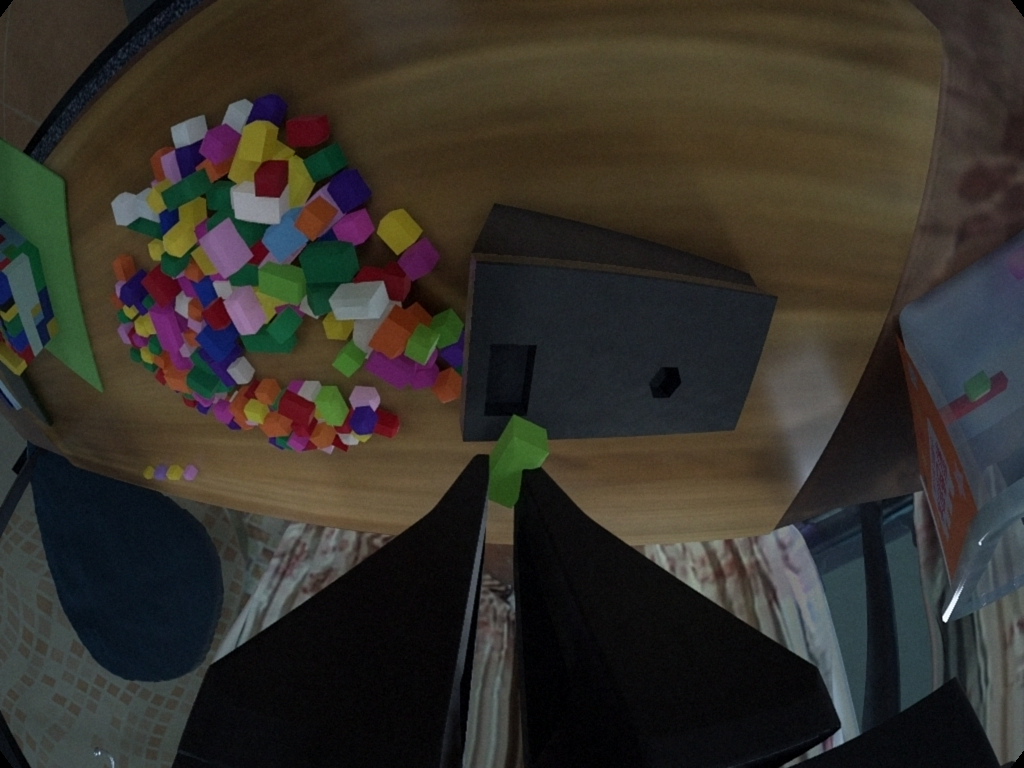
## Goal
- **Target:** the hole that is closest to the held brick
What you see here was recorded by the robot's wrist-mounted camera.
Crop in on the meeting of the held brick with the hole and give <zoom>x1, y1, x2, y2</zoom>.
<zoom>370, 290, 610, 530</zoom>
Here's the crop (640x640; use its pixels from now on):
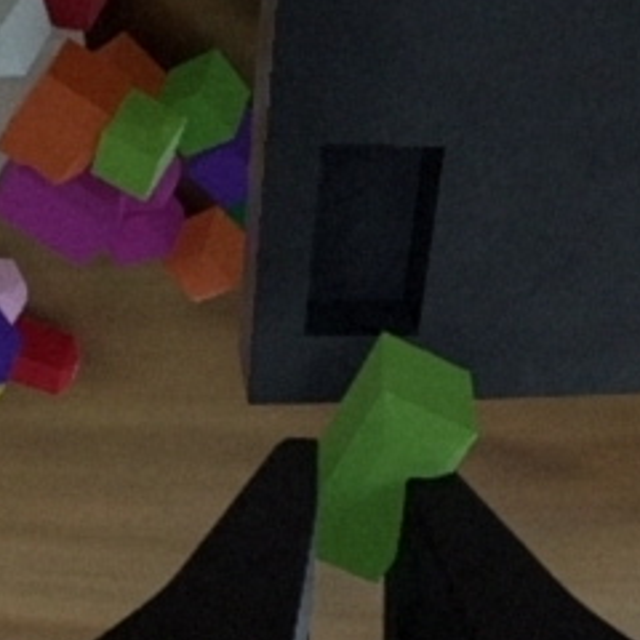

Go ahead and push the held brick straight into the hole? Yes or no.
No. Tilt the held brick's back end 10° to the right and 9° away from the viewer, pivoting on its leading end. Roll it 22° anticlockwise, as seen from its back end. Shift the held brick 5.1 mm to the right and 9.1 mm toward the viewer. Then guide it straight in.

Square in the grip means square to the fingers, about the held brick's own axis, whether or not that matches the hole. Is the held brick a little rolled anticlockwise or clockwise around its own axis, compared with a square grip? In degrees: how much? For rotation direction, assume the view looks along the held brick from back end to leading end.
23° clockwise

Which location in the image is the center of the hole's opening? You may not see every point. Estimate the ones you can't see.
[372, 244]

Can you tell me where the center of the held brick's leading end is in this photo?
[380, 428]

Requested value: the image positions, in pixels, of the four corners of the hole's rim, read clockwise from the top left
[321, 143], [445, 146], [418, 335], [303, 336]

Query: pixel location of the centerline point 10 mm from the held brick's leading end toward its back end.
[379, 495]

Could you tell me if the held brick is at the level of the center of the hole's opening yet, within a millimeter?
No

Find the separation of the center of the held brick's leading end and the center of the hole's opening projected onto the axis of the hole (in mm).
13.5

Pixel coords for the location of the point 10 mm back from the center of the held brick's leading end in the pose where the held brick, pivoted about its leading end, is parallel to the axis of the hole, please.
[406, 503]

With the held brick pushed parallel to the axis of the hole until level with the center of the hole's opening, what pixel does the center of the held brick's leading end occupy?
[351, 343]
